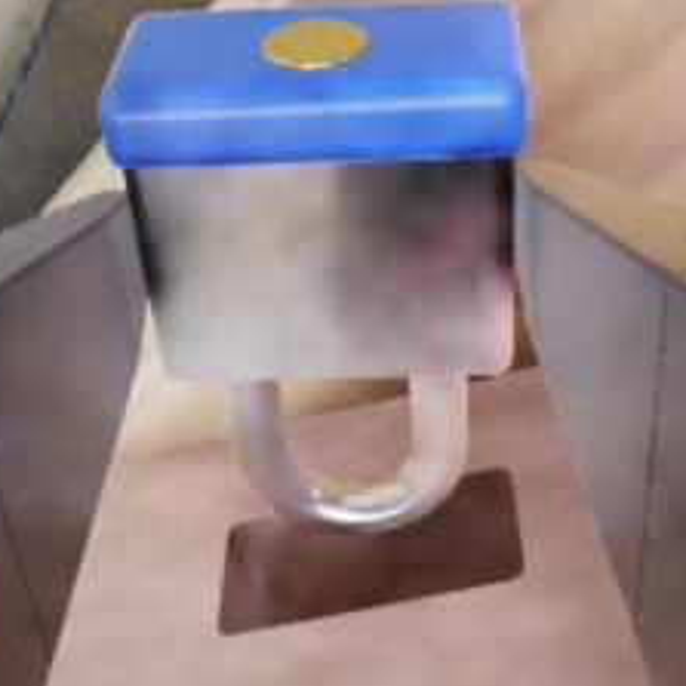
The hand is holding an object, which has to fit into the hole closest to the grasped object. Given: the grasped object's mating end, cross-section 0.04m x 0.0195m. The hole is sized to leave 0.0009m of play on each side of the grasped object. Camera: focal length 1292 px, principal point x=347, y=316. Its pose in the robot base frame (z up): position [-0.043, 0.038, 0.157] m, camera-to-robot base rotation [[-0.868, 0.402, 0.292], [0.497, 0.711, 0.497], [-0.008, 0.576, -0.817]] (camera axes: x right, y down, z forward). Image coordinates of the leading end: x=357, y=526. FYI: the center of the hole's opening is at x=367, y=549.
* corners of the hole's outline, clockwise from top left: x=228, y=525, x=510, y=465, x=526, y=577, x=215, y=638
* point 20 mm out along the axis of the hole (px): x=324, y=441
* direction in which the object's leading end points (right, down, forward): [0.07, 0.79, 0.61]
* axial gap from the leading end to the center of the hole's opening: 4.0 mm
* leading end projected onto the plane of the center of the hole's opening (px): x=365, y=546
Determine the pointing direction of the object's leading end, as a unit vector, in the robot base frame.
[0.44, 0.90, -0.04]
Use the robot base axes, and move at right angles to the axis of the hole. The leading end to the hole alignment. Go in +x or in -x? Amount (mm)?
0.2 mm -x
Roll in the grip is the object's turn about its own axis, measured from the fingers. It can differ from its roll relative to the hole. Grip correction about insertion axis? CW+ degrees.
-4°
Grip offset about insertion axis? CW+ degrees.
+4°
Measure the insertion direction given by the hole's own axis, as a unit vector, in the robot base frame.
[0.23, 0.97, 0.00]
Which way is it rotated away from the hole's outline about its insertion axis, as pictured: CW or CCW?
CW
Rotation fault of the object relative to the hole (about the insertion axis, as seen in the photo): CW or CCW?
CW
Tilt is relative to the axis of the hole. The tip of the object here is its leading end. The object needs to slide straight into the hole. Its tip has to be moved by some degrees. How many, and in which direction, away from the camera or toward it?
6 degrees, toward the camera.
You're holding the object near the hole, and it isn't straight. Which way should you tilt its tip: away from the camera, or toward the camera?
toward
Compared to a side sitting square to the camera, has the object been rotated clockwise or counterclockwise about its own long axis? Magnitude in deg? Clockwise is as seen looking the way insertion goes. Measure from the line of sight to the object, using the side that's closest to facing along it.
6° clockwise
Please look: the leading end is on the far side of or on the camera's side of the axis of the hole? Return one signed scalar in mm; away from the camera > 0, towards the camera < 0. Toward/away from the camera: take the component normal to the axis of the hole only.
0.6
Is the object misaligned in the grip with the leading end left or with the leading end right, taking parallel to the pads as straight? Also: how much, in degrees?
0°
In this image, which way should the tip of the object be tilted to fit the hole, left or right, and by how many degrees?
Right, 12 degrees
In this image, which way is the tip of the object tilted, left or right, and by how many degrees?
Left, 12 degrees
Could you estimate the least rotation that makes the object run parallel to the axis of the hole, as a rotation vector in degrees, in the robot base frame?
[2, -1, 13]
